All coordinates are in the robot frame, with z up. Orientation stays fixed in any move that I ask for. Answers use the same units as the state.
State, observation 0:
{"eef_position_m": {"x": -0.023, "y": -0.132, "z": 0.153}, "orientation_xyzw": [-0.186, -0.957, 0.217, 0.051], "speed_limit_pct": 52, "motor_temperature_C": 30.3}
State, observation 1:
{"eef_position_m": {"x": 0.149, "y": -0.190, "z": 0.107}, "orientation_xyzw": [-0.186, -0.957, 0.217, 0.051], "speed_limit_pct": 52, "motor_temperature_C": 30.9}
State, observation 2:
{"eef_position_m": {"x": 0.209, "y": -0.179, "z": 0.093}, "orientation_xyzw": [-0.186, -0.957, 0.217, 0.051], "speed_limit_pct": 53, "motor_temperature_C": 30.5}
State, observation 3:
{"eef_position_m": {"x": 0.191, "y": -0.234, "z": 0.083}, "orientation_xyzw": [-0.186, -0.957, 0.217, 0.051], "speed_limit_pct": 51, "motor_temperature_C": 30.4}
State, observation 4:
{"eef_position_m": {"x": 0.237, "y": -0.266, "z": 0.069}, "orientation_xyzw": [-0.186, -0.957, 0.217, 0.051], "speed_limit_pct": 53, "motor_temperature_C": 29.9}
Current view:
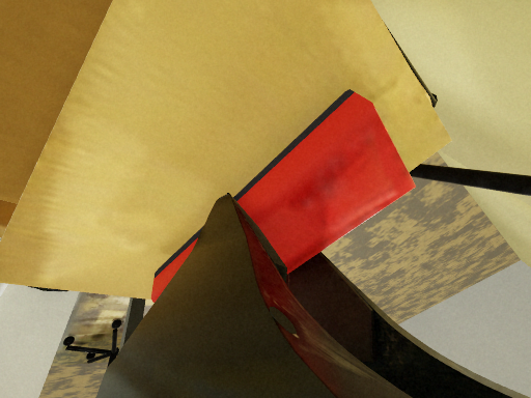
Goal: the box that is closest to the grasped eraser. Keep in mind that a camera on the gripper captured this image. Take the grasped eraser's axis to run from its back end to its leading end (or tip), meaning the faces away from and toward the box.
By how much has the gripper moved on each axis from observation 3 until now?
{"x": 0.046, "y": -0.032, "z": -0.014}
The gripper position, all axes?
{"x": 0.237, "y": -0.266, "z": 0.069}
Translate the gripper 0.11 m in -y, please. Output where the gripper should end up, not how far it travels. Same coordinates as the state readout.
{"x": 0.237, "y": -0.376, "z": 0.069}
